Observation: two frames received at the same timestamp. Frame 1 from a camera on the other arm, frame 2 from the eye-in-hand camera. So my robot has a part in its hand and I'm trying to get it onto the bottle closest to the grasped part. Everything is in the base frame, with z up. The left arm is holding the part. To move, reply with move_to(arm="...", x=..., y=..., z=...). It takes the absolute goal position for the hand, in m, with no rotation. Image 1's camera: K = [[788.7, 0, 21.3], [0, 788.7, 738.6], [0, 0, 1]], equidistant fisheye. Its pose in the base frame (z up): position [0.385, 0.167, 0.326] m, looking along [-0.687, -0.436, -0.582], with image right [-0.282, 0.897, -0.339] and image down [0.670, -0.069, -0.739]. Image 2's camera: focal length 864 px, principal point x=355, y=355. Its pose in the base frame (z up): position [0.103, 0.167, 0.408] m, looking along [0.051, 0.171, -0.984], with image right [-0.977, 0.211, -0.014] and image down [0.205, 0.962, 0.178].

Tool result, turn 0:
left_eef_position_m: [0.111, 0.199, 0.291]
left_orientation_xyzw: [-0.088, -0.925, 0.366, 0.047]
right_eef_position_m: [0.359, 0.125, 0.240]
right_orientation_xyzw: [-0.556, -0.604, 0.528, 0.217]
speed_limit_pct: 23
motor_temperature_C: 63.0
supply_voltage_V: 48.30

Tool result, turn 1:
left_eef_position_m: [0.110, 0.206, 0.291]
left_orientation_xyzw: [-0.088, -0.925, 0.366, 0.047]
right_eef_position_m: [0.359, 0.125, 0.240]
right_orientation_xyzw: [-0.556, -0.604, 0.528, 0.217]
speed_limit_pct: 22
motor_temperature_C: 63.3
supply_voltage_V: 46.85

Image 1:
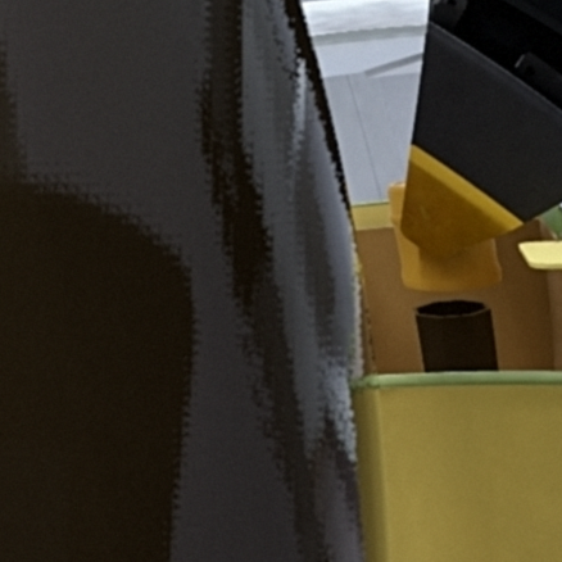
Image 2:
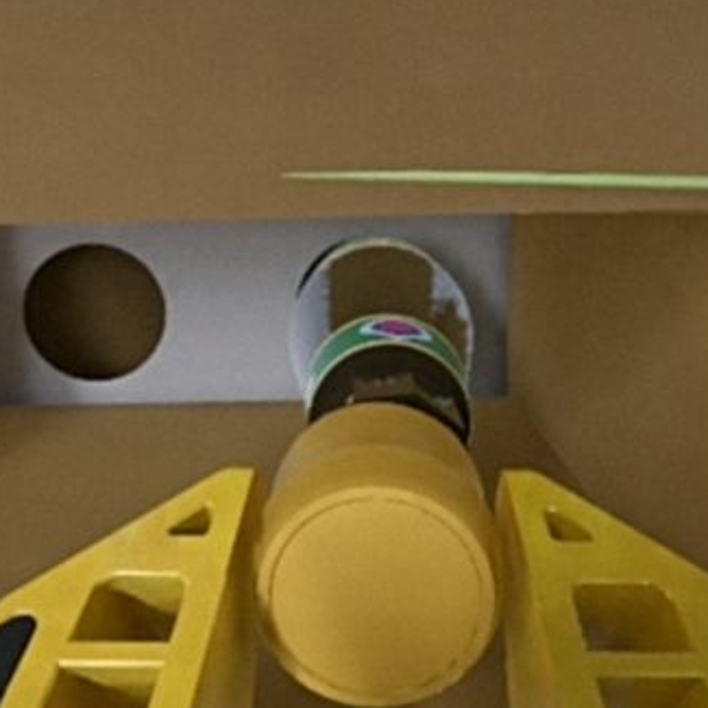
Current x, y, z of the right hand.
[0.359, 0.125, 0.240]

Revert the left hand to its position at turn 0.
move_to(arm="left", x=0.111, y=0.199, z=0.291)

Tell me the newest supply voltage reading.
46.85 V
